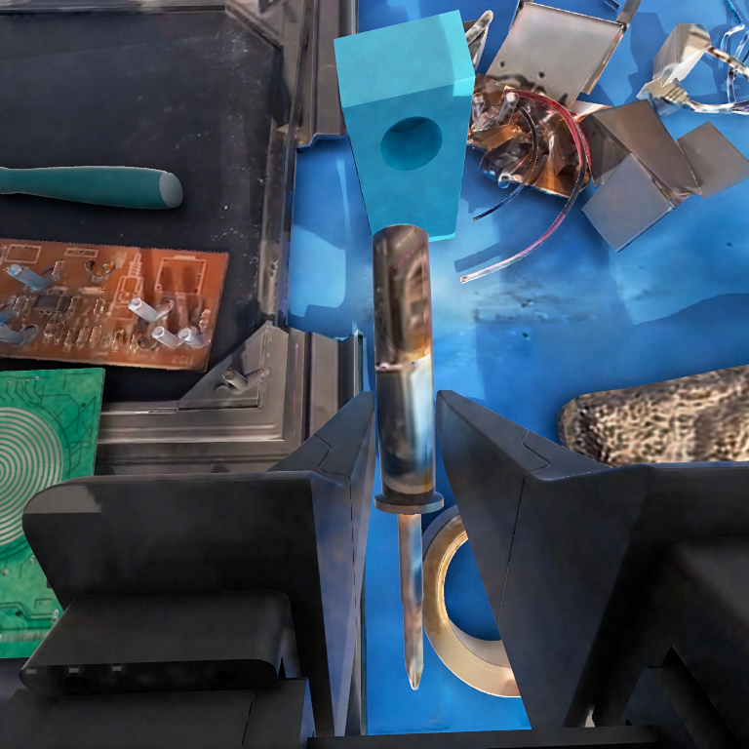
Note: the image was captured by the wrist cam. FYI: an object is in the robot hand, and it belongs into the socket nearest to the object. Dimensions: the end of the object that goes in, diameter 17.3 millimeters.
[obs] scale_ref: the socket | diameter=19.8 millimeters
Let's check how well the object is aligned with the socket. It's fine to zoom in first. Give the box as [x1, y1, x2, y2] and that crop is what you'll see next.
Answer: [180, 10, 590, 420]
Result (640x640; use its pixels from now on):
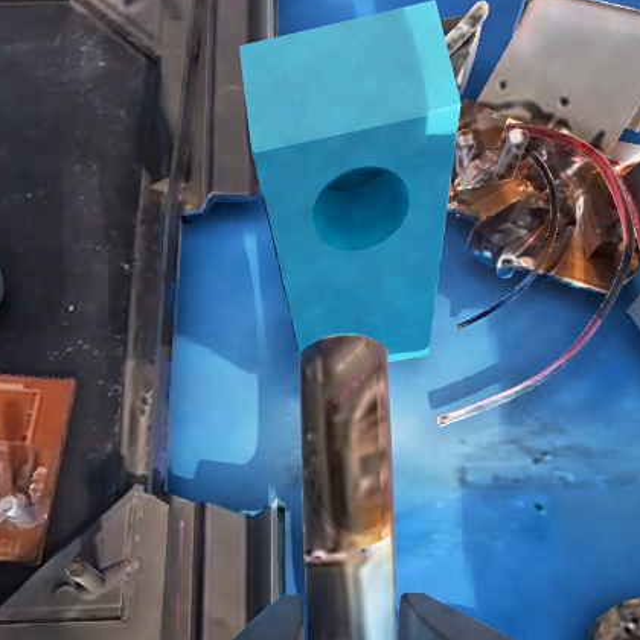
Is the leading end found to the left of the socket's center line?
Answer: Yes
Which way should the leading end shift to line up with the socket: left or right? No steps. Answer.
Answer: Right
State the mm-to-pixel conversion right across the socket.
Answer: 5.1
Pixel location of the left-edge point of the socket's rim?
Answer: (312, 224)
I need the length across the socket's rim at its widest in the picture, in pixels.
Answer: 102
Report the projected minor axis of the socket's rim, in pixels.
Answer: 79
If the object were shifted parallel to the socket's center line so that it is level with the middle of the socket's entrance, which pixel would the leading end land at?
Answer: (324, 228)
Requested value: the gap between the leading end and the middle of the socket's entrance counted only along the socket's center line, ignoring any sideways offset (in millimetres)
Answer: 29.0
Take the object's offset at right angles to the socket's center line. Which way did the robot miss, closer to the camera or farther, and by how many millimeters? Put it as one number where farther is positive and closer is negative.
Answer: +1.8 mm
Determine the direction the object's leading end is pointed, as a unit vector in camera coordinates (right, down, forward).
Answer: [-0.03, -1.00, 0.07]
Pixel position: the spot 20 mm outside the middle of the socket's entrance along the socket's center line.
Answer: (374, 294)
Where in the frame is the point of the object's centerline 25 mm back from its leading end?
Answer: (347, 475)
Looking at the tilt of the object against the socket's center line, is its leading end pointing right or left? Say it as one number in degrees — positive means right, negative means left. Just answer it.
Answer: 7
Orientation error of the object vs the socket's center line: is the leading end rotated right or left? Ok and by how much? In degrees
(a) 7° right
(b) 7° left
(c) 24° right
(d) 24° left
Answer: a
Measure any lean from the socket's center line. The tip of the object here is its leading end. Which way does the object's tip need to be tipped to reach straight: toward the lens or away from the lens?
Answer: Away from the lens, by 10°.
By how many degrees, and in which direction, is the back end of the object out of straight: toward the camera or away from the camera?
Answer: 10°, away from the camera
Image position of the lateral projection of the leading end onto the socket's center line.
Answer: (381, 334)
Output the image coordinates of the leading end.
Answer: (343, 349)
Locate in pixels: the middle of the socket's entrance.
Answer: (360, 212)
